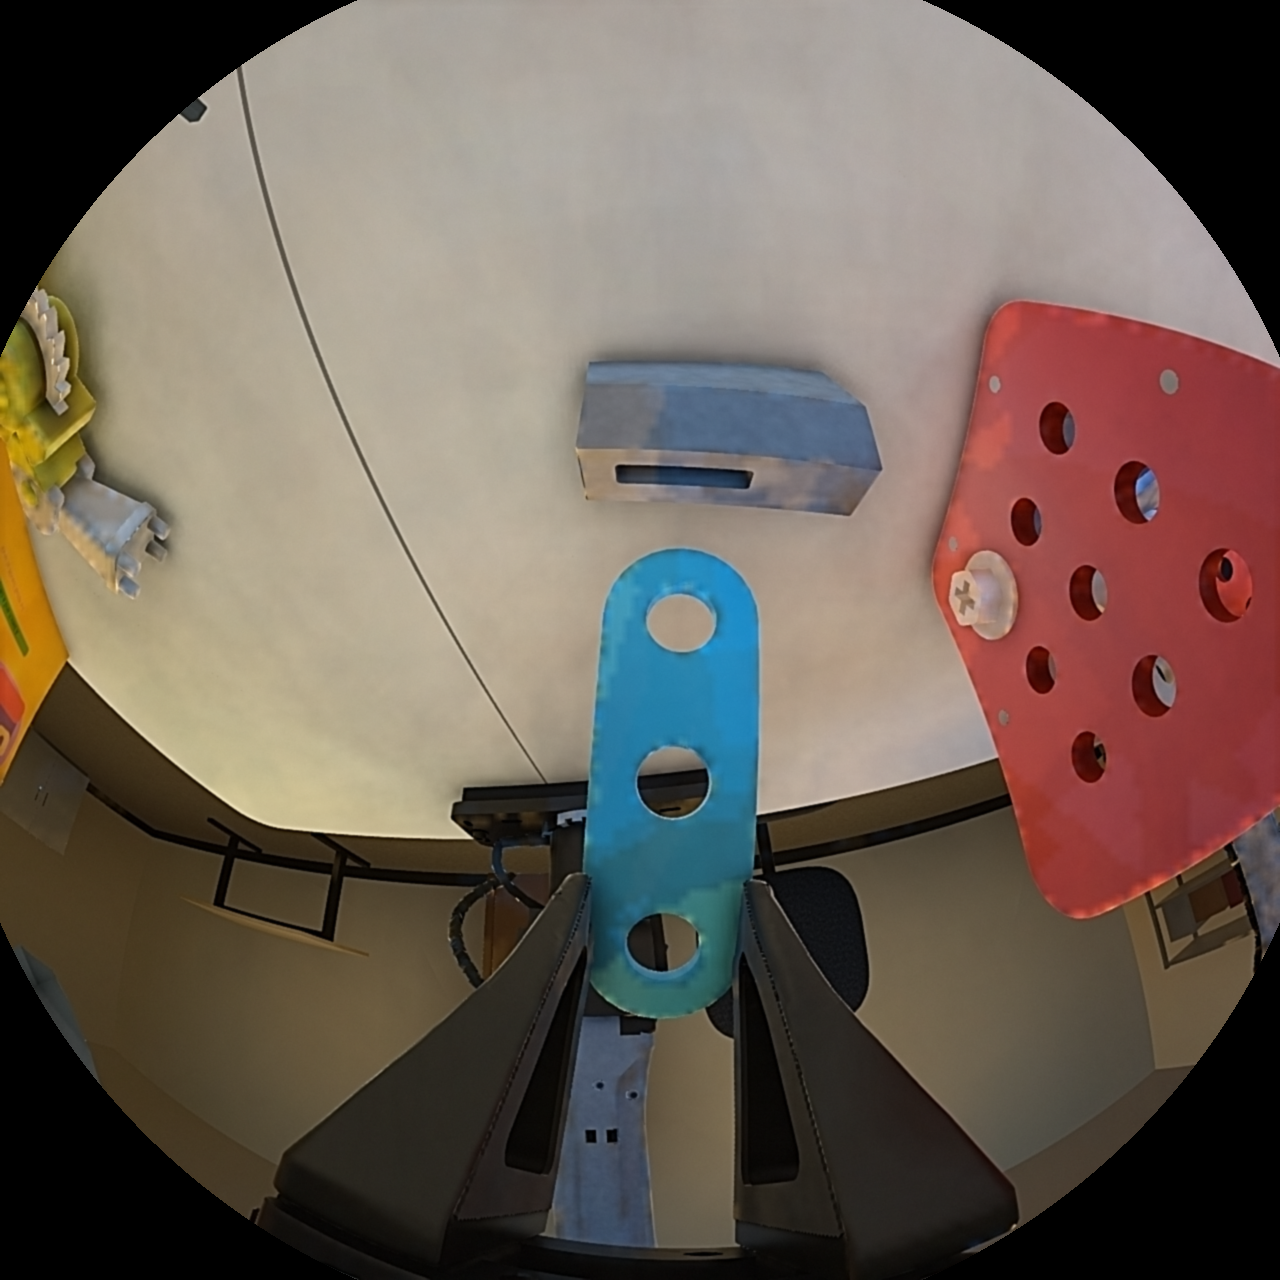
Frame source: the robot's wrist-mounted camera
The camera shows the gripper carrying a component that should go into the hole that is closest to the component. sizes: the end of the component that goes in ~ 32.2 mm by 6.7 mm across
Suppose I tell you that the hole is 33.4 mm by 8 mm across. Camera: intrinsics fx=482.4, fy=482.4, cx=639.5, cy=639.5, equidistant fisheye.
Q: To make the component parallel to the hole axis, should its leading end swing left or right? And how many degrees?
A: left, 0.9 degrees
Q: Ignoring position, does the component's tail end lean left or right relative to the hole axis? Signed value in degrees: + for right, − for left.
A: -0.9
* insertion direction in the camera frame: [0.05, -0.96, 0.29]
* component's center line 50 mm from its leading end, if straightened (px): x=677, y=771
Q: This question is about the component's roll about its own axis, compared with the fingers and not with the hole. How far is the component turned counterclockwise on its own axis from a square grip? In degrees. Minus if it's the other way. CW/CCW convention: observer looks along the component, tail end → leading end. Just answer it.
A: -1.1
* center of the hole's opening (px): x=684, y=476
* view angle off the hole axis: 53.7 degrees
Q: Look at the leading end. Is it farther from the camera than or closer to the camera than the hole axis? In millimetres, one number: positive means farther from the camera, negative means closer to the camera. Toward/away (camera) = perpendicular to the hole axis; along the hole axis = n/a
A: 5.0
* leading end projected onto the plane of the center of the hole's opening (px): x=683, y=487
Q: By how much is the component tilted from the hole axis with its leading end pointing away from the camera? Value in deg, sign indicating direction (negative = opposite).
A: 0.7
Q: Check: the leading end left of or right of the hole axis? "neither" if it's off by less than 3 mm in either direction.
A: neither
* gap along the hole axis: 18.8 mm
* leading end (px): x=683, y=553
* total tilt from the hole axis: 1.1 degrees
